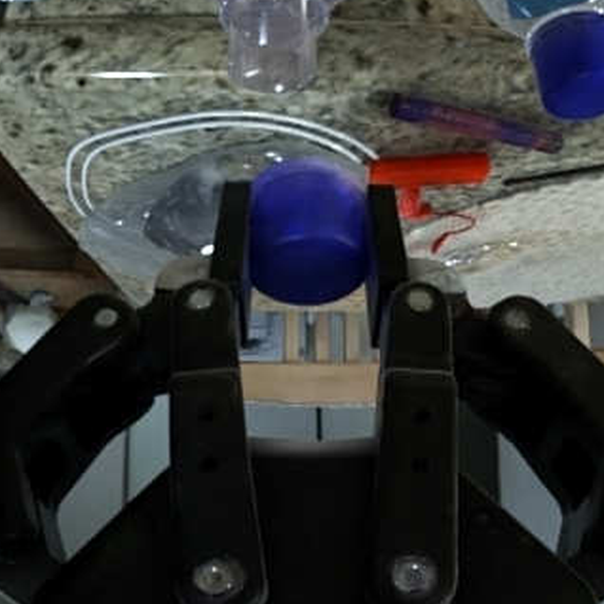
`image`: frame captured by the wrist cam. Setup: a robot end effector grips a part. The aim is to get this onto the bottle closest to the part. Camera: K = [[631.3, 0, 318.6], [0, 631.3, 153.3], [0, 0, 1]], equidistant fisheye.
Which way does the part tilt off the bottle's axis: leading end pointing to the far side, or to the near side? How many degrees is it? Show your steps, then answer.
If it were straight, the part would be seen about 68° from end-on
It's seen about 47° from end-on
Its tail end leans 68 - 47 = 21° to the near side, so its leading end points to the far side
Answer: 21° to the far side
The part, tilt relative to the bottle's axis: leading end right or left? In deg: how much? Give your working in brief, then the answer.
Leading end at (306, 201)
20 mm back along its center line: (306, 263)
If it were straight, that would be at (306, 277)
The difference has a component of 0.8 px left
At about 4.21 px/mm, that's 0.8 / 4.21 = 0.2 mm
Its tail end leans asin(0.2 / 20) = 1° that way, so its leading end points right
Answer: 1° right
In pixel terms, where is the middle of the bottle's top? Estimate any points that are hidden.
(271, 69)
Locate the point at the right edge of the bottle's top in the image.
(316, 70)
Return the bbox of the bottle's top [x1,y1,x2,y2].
[227, 43, 316, 93]
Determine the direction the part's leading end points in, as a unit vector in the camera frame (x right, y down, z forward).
[-0.02, -0.67, 0.74]
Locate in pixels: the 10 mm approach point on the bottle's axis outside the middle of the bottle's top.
(270, 100)
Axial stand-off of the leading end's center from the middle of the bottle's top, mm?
39.2 mm
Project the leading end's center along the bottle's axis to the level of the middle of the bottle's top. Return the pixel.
(306, 72)
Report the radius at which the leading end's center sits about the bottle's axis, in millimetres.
9.8
